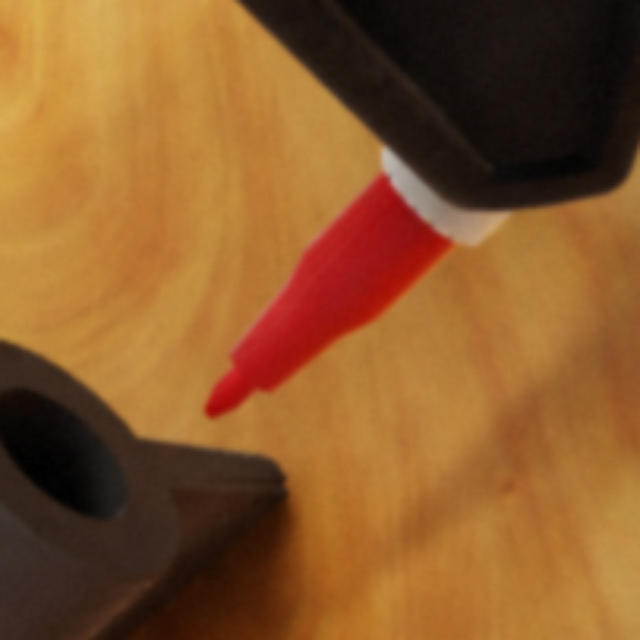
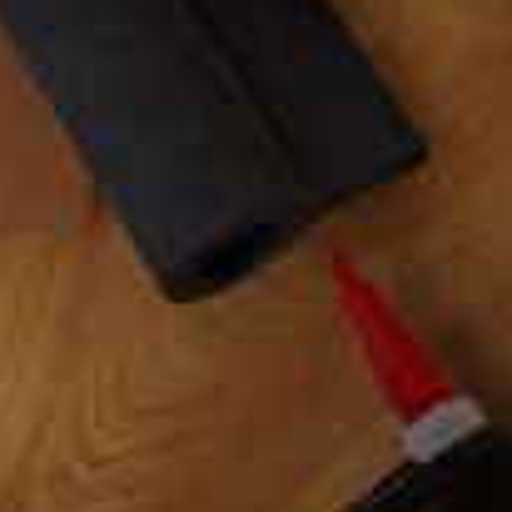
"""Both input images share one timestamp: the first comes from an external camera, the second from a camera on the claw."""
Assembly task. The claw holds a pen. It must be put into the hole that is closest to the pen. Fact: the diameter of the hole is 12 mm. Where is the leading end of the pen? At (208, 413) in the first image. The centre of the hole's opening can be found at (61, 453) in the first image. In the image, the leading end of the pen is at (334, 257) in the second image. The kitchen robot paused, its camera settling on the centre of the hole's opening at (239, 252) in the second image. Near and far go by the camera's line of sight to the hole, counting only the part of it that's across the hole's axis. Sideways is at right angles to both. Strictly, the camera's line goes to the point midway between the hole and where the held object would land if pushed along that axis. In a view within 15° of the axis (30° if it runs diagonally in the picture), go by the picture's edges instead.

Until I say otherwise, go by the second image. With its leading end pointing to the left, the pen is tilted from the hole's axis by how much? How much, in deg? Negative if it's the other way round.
-1
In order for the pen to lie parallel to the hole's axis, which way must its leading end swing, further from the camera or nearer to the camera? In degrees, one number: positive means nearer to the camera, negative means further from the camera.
+2
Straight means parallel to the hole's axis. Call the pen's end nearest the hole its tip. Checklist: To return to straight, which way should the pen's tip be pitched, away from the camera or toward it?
The tip should be pitched 2° toward the camera.
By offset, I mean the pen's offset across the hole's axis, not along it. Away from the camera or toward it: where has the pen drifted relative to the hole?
Away from it
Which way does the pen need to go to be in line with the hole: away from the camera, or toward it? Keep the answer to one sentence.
It needs to go toward the camera.
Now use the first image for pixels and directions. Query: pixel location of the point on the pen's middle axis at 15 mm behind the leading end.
(343, 282)
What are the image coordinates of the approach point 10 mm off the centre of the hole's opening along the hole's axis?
(158, 364)
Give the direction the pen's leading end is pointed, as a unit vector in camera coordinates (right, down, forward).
[-0.72, 0.65, 0.22]
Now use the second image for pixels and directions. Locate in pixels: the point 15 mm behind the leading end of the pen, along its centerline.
(396, 355)
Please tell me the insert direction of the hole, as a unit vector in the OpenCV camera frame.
[-0.52, -0.82, 0.24]
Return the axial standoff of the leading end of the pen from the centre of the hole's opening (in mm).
6.1 mm
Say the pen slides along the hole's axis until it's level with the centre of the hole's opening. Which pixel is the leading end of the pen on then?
(309, 219)
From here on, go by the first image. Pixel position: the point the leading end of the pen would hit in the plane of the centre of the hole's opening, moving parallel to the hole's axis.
(153, 464)
